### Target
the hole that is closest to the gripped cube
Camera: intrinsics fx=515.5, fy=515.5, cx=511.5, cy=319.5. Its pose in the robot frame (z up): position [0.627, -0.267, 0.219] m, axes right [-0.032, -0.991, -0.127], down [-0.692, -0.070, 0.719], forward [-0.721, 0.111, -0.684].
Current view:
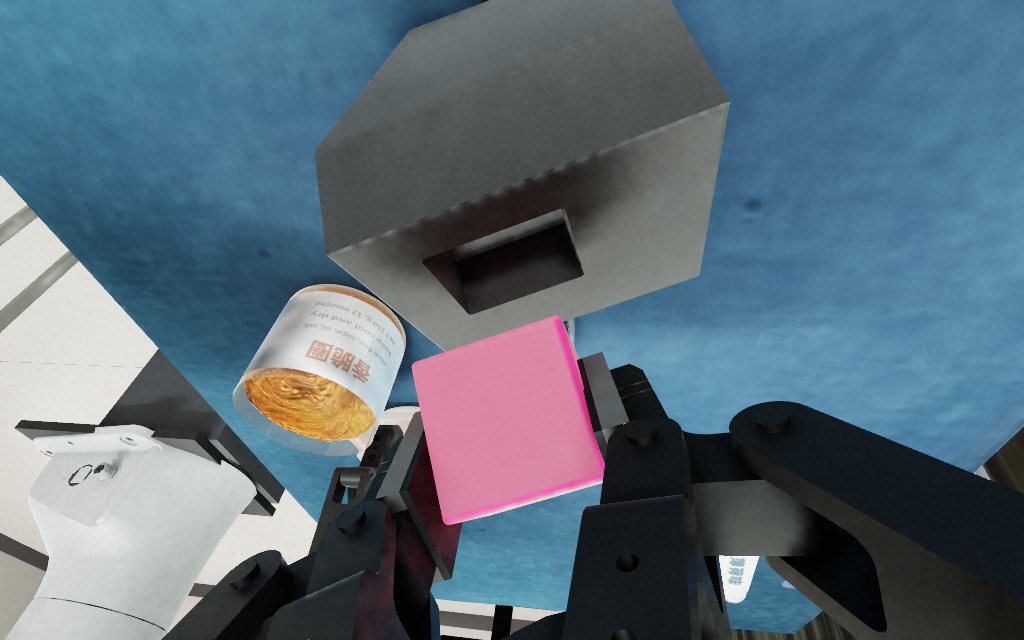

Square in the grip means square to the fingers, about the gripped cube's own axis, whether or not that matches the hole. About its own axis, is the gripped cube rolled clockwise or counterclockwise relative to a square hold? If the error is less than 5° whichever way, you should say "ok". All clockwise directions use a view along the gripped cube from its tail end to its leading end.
ok

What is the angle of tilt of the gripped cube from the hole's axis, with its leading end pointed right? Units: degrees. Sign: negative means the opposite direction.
-1

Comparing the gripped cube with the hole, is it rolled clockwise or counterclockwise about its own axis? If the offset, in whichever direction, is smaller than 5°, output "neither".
neither

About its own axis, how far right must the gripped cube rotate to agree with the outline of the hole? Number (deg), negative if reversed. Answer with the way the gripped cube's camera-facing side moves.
-1

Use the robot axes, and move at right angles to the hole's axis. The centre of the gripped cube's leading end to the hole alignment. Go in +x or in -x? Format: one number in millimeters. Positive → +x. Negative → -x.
-6.5

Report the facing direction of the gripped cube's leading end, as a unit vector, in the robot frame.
[0.39, 0.36, -0.85]

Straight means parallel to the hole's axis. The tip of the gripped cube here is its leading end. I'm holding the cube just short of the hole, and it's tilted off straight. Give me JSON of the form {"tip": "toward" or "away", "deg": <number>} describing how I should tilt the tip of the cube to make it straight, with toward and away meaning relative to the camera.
{"tip": "away", "deg": 4}

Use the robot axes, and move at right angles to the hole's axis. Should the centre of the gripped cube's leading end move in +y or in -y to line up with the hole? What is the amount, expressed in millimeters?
-y, 8.4 mm

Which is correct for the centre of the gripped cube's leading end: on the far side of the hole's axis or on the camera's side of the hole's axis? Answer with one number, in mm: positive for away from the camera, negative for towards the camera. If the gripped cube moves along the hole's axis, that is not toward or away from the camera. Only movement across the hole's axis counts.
-8.3

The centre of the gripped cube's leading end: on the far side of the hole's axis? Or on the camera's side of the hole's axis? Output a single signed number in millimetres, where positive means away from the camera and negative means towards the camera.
-8.3
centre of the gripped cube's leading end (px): (501, 356)
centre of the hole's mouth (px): (510, 268)
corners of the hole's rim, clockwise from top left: (420, 260), (564, 207), (584, 275), (469, 315)
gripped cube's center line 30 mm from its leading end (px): (533, 474)
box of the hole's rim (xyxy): [420, 207, 584, 315]
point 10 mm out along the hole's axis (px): (519, 298)
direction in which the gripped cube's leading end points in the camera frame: [-0.26, -0.90, 0.34]
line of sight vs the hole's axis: 60°
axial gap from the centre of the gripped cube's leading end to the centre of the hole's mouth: 28.8 mm
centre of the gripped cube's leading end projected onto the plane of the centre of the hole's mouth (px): (477, 262)
